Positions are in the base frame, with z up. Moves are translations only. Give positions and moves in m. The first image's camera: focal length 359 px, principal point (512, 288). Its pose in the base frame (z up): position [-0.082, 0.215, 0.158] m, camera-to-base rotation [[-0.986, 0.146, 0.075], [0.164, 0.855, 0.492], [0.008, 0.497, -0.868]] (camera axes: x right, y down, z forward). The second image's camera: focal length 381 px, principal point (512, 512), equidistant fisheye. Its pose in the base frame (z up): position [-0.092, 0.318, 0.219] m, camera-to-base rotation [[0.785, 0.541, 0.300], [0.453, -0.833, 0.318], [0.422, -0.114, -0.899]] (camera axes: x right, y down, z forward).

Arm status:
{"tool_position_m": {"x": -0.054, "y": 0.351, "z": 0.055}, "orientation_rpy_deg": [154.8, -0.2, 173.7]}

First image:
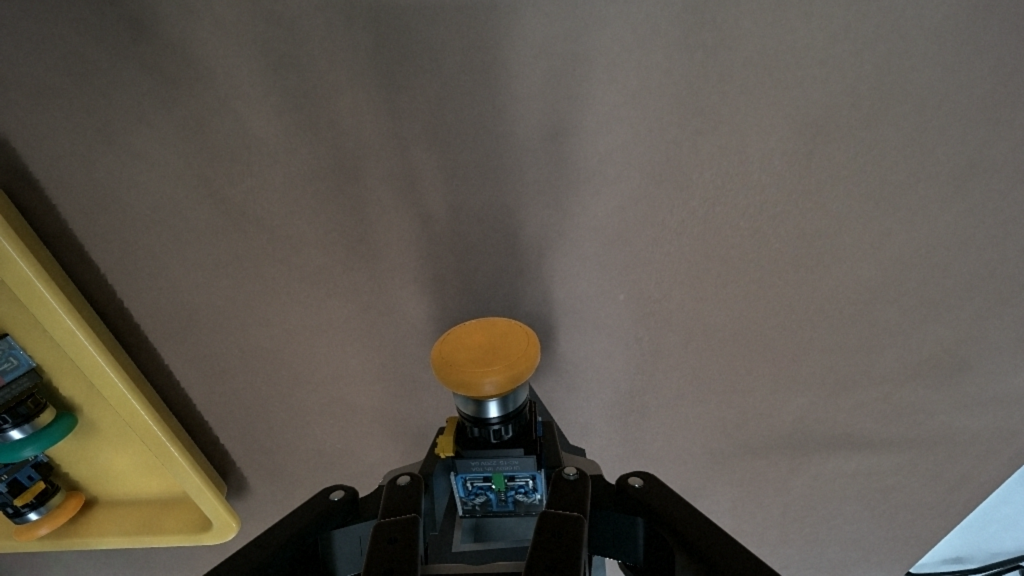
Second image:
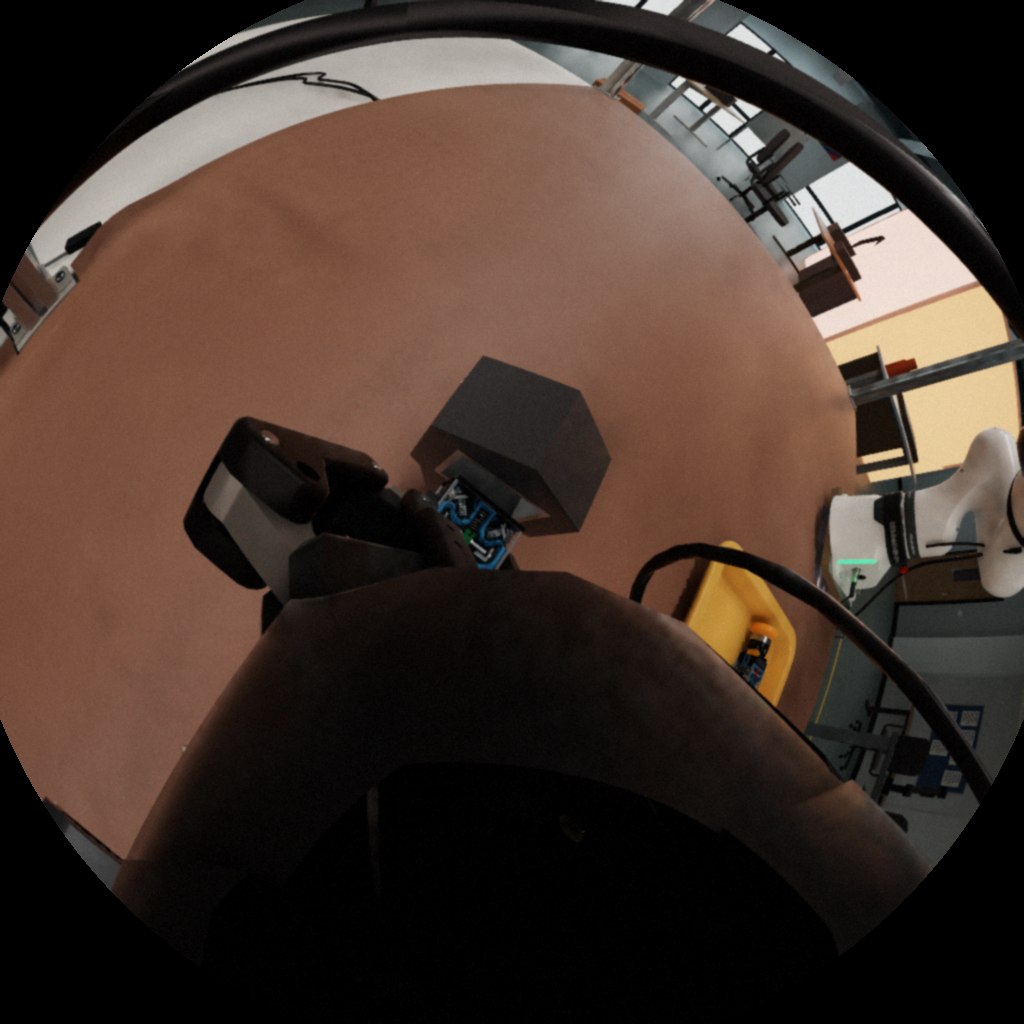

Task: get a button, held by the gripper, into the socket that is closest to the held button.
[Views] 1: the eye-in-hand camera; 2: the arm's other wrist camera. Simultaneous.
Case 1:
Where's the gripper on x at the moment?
-0.054
